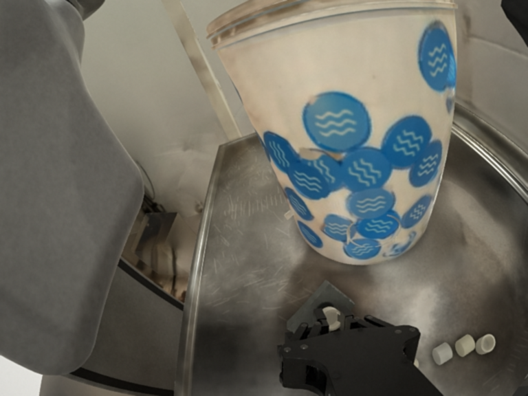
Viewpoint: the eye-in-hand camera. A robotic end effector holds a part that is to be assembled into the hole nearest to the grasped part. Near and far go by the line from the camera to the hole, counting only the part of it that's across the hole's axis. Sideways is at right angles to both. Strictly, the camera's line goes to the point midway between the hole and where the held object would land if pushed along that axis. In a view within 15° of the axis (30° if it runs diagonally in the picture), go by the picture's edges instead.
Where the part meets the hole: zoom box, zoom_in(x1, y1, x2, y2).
zoom_in(270, 280, 370, 380)
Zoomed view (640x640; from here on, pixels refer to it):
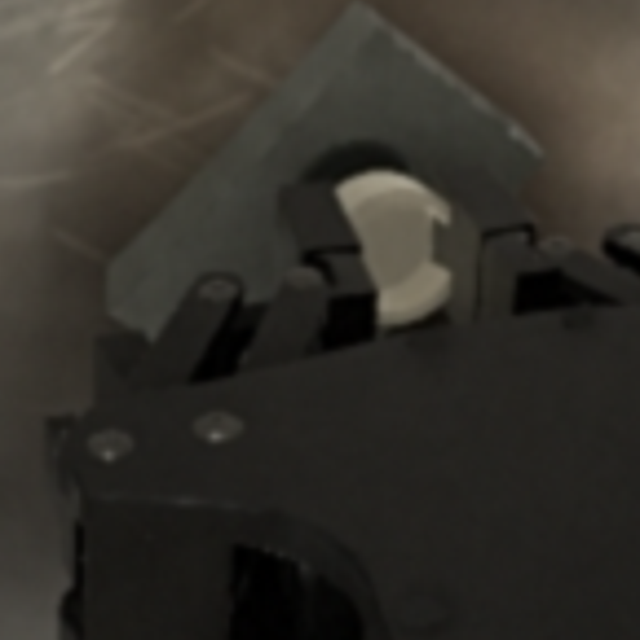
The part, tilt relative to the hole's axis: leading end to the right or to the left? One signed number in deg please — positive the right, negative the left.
-7
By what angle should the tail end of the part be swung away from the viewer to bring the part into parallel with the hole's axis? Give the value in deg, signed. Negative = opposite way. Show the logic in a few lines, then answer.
Leading end at (374, 235)
10 mm back along its center line: (390, 250)
If it were straight, that would be at (386, 263)
The difference has a component of 9.8 px toward the viewer
At about 6.43 px/mm, that's 9.8 / 6.43 = 1.5 mm
Its tail end leans asin(1.5 / 10) = 9° that way, so its leading end points away from the viewer
Answer: 9
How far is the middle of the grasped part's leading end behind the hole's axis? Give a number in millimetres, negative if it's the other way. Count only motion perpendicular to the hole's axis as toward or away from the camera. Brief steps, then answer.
Leading end at (374, 235), hole at (356, 200)
Gap along the axis ≈ 14.5 mm
Pushed straight in, it lands at (357, 198)
Its miss has a component of 1.2 px toward the viewer
Scale that way ≈ 5.91 px/mm
Offset = 1.2 / 5.91 = 0.2 mm
Answer: -0.2
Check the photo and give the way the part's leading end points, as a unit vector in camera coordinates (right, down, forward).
[0.05, 0.30, 0.95]
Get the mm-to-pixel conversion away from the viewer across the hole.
5.9
